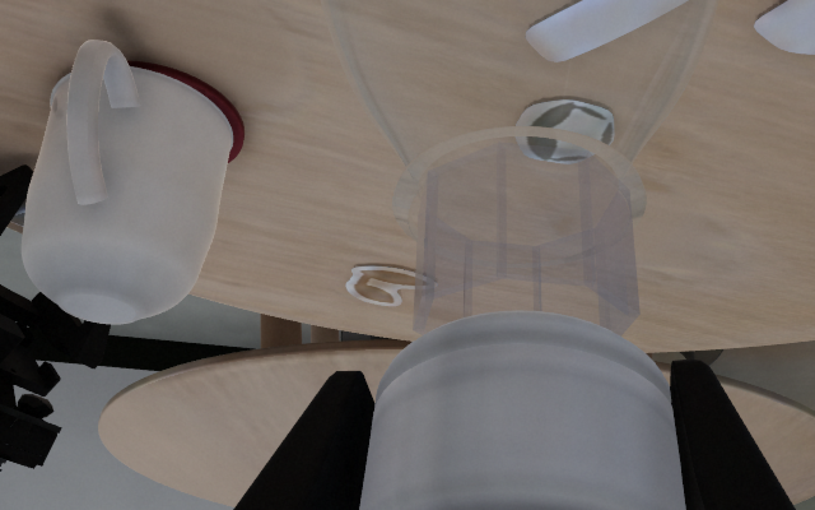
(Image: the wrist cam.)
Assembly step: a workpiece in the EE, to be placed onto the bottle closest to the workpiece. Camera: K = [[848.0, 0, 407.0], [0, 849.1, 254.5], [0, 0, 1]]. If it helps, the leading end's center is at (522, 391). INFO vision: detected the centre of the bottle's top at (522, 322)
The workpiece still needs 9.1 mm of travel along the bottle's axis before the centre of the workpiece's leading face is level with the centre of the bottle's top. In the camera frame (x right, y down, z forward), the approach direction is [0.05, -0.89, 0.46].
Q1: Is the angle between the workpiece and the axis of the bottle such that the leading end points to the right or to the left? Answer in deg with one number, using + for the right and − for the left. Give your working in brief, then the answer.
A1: Leading end at (522, 391)
10 mm back along its center line: (521, 471)
If it were straight, that would be at (523, 480)
The difference has a component of 1.2 px to the left
At about 9.51 px/mm, that's 1.2 / 9.51 = 0.1 mm
Its tail end leans asin(0.1 / 10) = 1° that way, so its leading end points to the right
=> +1
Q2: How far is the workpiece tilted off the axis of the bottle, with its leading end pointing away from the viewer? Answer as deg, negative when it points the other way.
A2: +16
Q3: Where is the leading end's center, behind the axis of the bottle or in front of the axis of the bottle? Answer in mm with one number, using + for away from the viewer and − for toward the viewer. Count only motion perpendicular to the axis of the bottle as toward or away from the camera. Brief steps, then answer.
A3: Leading end at (522, 391), bottle at (522, 322)
Gap along the axis ≈ 9.1 mm
Pushed straight on, it lands at (521, 316)
Its miss has a component of 6.1 px toward the viewer
Scale that way ≈ 3.34 px/mm
Offset = 6.1 / 3.34 = 1.8 mm
=> -1.8
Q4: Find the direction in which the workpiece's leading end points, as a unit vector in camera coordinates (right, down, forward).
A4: [0.09, -0.73, 0.68]
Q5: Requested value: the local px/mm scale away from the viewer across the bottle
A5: 3.3
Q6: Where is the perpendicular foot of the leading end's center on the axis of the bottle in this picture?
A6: (523, 396)
